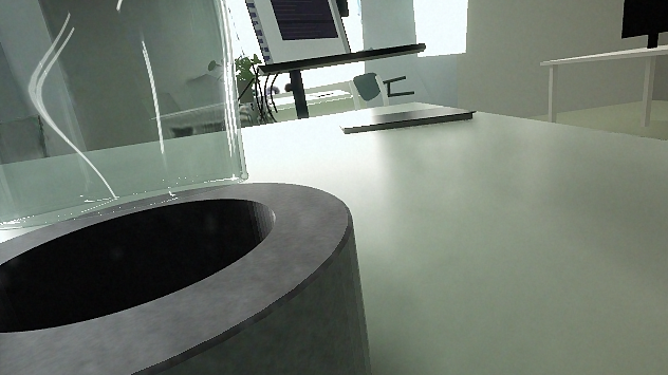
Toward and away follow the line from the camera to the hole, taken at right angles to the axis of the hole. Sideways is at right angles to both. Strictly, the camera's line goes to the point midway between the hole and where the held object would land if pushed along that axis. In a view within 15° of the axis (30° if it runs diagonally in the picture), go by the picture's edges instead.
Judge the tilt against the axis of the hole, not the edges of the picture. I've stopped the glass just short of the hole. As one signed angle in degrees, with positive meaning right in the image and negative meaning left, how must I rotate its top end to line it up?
-3°

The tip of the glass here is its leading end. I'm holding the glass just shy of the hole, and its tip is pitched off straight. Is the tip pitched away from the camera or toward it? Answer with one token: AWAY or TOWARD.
TOWARD

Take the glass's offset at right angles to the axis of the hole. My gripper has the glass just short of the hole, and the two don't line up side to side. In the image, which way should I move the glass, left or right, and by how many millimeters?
Left, 2 mm

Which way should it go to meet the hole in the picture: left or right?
Left

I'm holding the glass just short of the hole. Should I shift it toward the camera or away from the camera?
I should shift it toward the camera.

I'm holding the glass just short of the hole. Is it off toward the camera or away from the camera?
It's off away from the camera.
